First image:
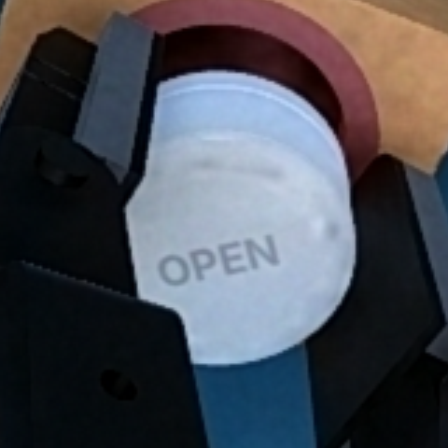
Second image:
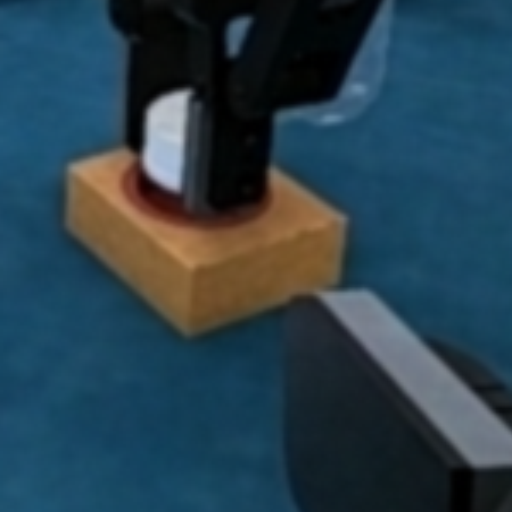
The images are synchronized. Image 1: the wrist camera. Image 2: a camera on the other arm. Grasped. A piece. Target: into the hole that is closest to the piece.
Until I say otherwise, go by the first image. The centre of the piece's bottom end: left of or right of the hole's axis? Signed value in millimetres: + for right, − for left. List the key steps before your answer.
Leading end at (218, 189), hole at (217, 146)
Gap along the axis ≈ 6.0 mm
Pushed straight in, it lands at (219, 166)
Its miss has a component of 2.6 px right
Scale that way ≈ 7.5 px/mm
Offset = 2.6 / 7.5 = 0.3 mm
Answer: 0.3

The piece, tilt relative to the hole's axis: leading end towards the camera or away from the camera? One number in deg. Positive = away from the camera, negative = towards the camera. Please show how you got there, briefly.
If it were straight, the piece would be seen about 30° from end-on
It's seen about 30° from end-on
Its rear end leans 30 - 30 = 0°
Answer: 0

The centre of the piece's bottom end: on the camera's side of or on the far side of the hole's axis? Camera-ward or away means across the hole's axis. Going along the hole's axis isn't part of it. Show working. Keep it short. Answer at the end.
The first image: leading end at (218, 189), hole at (217, 146)
The second image: leading end at (202, 165), hole at (196, 187)
Let g be the gap along the axis, d the offset away from the first image's camera, and s the offset to the right in the first image
s ≈ 0.3 mm
In the first image it looks 5.5 mm out along the axis: 0.47 g + 0.88 d = 5.5
In the second image it looks 6.6 mm out along the axis: 0.85 g + 0.45 d + 0.28 s = 6.6
Solving: g = 6.1 mm, d = 3.0 mm
Answer: Far side

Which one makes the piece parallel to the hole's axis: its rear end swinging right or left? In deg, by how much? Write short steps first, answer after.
Leading end at (218, 189)
10 mm back along its center line: (217, 229)
If it were straight, that would be at (216, 230)
The difference has a component of 1.1 px right
At about 8.2 px/mm, that's 1.1 / 8.2 = 0.1 mm
Its rear end leans asin(0.1 / 10) = 1° that way, so its leading end points left
Answer: Left, 1°
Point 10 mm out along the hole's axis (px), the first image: (215, 183)
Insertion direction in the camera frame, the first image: [0.03, -0.52, 0.85]
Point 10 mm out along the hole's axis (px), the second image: (198, 158)
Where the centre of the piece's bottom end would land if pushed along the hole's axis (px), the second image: (201, 182)

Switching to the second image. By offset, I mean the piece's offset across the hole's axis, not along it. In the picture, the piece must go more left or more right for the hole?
More left

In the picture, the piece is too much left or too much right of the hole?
Too much right

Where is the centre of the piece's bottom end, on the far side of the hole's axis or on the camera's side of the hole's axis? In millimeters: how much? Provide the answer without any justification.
Far side, 2.8 mm

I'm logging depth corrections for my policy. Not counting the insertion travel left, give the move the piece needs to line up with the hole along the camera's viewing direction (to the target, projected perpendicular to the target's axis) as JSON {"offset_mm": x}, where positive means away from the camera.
{"offset_mm": -2.8}
